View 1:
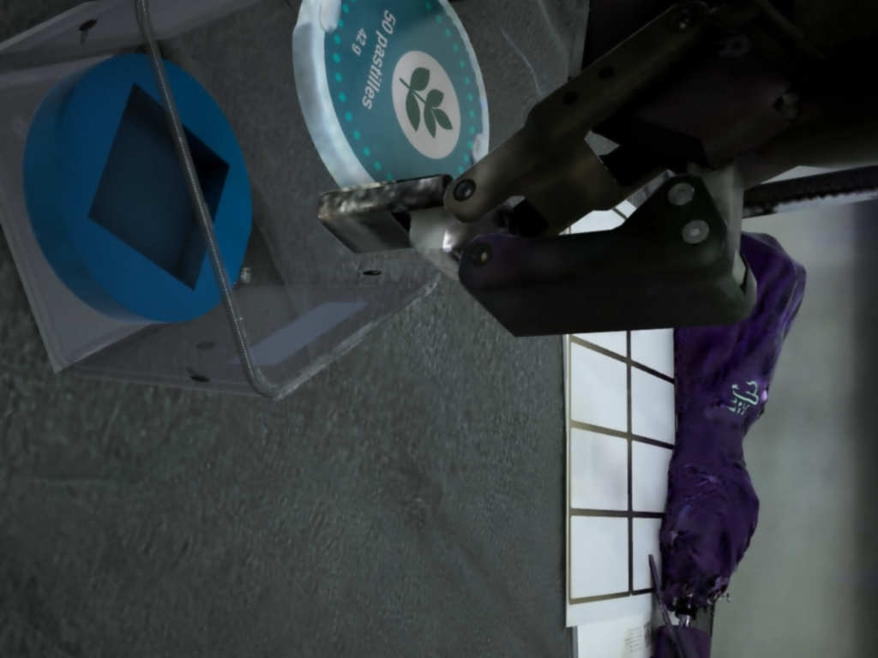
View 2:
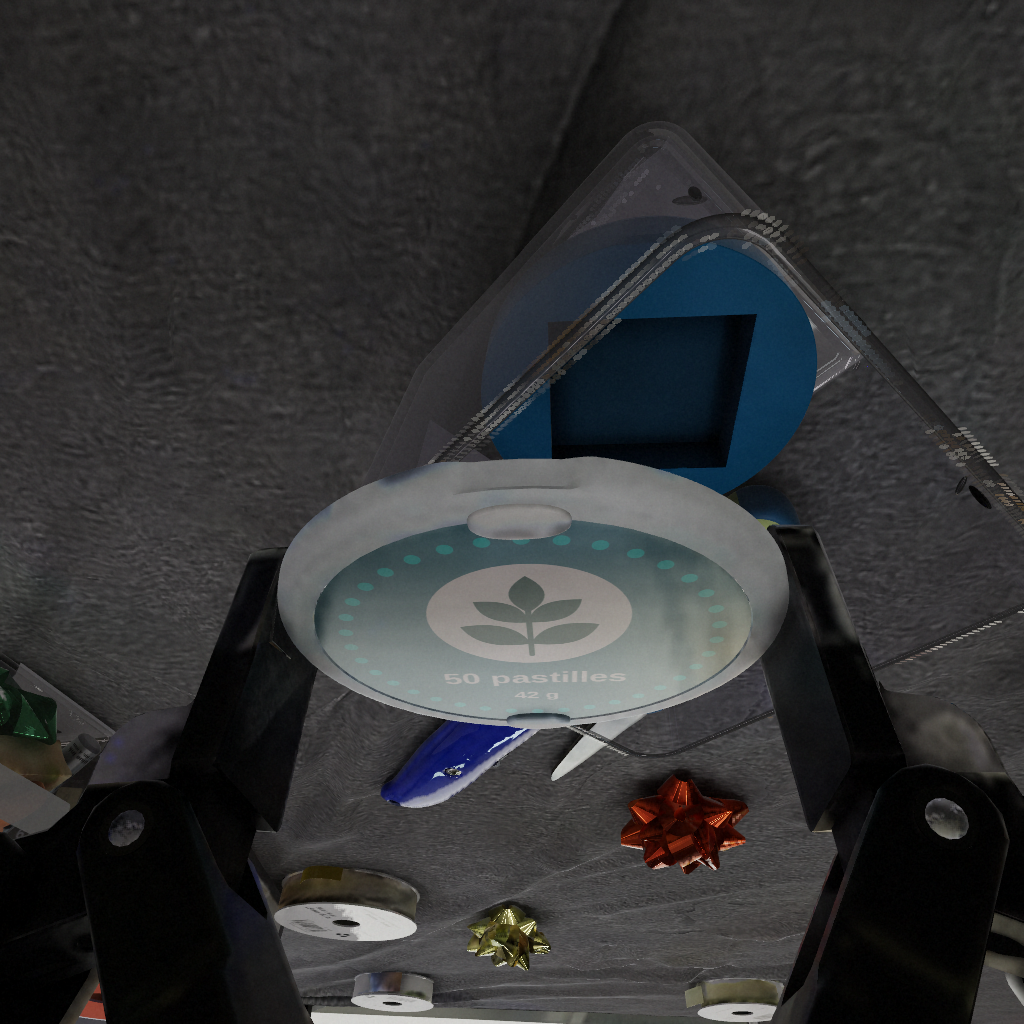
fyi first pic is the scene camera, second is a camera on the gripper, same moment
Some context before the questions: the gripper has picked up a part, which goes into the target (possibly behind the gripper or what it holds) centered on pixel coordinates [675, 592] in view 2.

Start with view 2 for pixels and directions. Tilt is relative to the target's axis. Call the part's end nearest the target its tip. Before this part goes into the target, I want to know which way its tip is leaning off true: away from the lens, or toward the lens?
Toward the lens
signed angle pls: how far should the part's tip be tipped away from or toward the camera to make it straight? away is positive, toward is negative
+9°
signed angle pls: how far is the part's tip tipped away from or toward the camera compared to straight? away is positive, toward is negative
-9°
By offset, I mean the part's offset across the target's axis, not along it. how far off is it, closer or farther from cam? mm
closer, 11.9 mm
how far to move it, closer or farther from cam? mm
farther, 11.9 mm
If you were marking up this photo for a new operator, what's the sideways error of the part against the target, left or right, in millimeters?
Left, 24.5 mm
